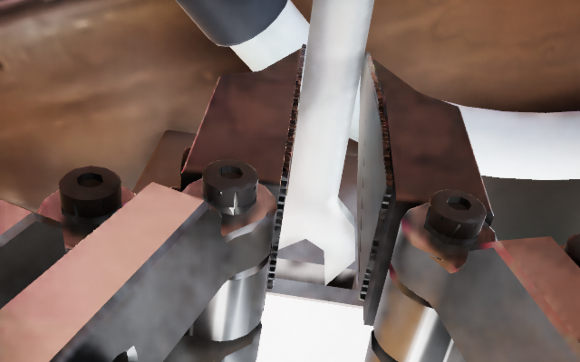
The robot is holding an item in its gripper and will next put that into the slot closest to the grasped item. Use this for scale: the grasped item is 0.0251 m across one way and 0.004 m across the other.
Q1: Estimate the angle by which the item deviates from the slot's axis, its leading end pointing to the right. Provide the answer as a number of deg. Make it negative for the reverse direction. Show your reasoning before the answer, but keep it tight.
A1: Leading end at (298, 276)
50 mm back along its center line: (329, 95)
If it were straight, that would be at (327, 93)
The difference has a component of 2.2 px to the right
At about 4.9 px/mm, that's 2.2 / 4.9 = 0.4 mm
Its back end leans asin(0.4 / 50) = 0° that way
=> 0

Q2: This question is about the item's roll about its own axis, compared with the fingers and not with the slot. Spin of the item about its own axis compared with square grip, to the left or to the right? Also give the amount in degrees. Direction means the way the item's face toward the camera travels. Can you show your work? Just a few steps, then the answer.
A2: Across its leading end, its midline runs from (268, 272) to (328, 281)
Square in the fingers, that would run from (268, 272) to (328, 281)
So it's rolled about 0°
=> 0°

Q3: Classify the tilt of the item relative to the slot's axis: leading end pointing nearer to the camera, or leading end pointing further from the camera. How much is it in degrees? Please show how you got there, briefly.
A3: If it were straight, the item would be seen about 49° from end-on
It's seen about 48° from end-on
Its back end leans 49 - 48 = 1° nearer to the camera, so its leading end points further from the camera
=> further, 1°

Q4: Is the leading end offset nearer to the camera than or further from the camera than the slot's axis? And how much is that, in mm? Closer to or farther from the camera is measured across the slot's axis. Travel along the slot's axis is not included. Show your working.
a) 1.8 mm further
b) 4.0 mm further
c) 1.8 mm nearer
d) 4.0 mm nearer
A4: Leading end at (298, 276), slot at (299, 271)
Gap along the axis ≈ 1.6 mm
Pushed straight in, it lands at (297, 281)
Its miss has a component of 10.6 px nearer to the camera
Scale that way ≈ 2.63 px/mm
Offset = 10.6 / 2.63 = 4.0 mm
=> d
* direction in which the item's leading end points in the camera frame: [-0.12, 0.82, 0.56]
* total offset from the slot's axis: 4.0 mm
